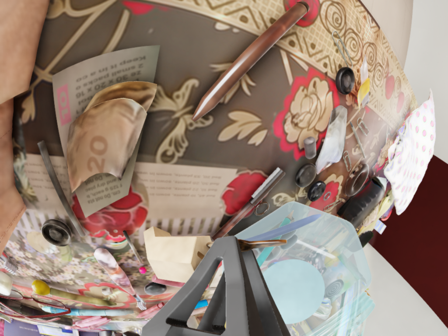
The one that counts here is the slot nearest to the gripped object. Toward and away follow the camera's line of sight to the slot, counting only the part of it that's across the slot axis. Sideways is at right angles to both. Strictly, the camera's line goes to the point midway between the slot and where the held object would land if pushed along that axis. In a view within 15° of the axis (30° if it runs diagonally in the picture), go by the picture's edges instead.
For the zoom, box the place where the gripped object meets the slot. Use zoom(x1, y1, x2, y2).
zoom(180, 170, 340, 330)
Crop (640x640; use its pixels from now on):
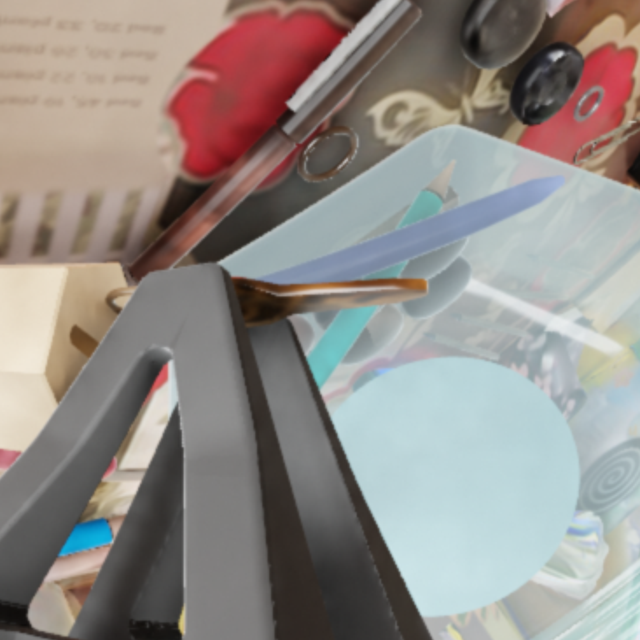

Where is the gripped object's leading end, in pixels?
[109, 306]

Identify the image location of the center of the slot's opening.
[101, 356]

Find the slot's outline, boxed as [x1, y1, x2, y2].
[69, 326, 129, 382]

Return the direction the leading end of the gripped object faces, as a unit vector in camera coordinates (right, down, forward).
[-0.92, 0.18, 0.35]

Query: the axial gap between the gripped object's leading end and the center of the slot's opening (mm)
0.3 mm

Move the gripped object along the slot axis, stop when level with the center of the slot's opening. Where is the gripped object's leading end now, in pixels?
[108, 306]

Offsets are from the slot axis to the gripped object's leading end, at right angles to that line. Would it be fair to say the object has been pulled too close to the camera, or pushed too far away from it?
pushed

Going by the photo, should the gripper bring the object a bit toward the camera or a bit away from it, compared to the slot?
A bit toward the camera, 2.6 mm.

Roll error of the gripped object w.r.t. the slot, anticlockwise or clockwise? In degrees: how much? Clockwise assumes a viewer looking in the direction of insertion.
anticlockwise, 2°

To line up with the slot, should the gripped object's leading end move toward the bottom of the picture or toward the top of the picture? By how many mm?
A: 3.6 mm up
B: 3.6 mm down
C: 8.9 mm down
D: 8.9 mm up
C

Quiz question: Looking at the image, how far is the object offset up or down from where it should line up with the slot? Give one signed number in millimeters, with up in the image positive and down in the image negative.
+8.9 mm

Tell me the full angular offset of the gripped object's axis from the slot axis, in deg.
0°

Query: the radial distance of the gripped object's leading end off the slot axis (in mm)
9.3 mm
